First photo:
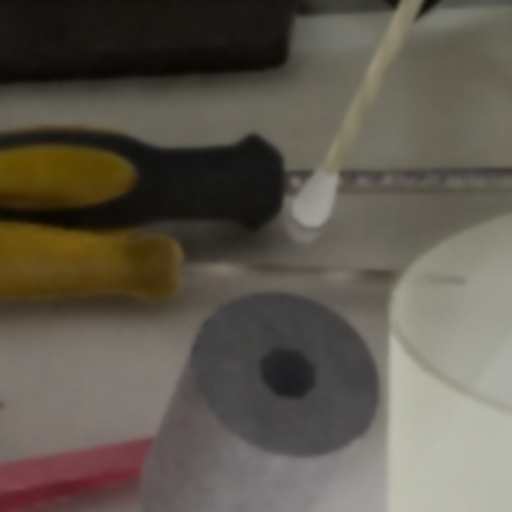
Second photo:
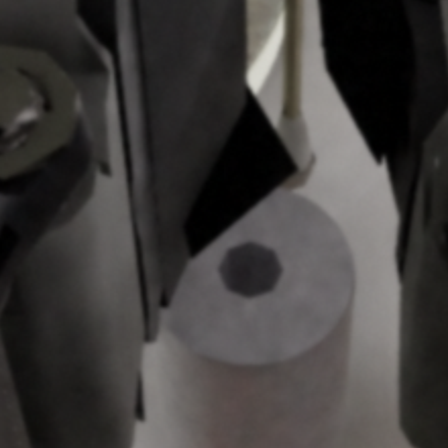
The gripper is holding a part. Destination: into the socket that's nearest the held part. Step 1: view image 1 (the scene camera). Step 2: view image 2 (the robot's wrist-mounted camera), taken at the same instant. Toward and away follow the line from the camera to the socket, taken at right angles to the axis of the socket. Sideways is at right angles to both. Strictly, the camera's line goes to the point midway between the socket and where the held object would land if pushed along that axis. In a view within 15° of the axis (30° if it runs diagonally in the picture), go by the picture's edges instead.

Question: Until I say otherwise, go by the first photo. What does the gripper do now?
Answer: Move the part 6.9 mm right. Then push it straight in.
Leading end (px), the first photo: (298, 234)
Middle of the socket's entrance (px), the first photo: (287, 372)
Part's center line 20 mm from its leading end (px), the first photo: (349, 130)
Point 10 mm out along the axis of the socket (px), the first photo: (308, 333)
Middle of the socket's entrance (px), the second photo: (250, 269)
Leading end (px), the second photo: (290, 181)
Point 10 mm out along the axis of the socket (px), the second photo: (249, 227)
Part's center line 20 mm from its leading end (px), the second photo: (292, 71)
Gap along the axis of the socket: 27.4 mm
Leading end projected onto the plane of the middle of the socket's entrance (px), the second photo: (287, 302)
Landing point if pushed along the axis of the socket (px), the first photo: (242, 353)
